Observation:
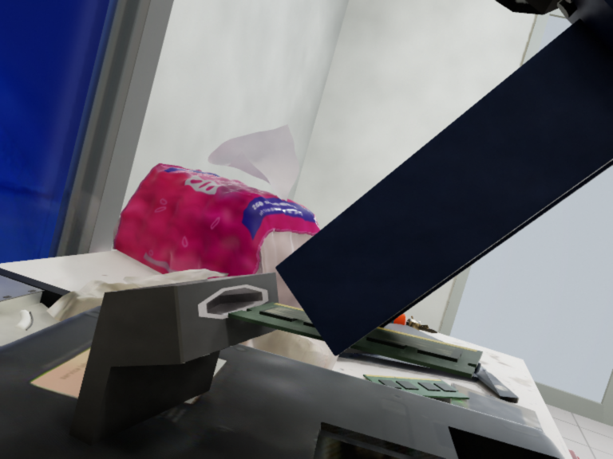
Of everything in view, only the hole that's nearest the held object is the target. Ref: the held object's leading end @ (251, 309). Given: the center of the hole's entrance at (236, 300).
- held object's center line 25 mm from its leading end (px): (331, 328)
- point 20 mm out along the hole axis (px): (301, 295)
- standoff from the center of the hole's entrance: 1.1 mm
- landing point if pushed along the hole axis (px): (248, 309)
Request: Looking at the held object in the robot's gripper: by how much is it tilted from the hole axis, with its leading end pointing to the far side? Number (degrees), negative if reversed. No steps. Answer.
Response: -2
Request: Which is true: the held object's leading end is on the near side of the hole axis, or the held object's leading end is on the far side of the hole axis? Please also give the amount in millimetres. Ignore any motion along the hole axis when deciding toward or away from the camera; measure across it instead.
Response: 6.8 mm to the far side
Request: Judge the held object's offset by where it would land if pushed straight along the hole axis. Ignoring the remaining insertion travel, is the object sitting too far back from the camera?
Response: Yes.
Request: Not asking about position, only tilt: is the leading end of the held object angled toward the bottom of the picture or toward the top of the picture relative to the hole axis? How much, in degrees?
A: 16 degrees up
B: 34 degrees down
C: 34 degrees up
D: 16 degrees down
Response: A
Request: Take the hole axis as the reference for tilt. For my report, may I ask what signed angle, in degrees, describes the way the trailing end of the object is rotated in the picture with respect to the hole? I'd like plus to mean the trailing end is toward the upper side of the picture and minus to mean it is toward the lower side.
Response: -16°
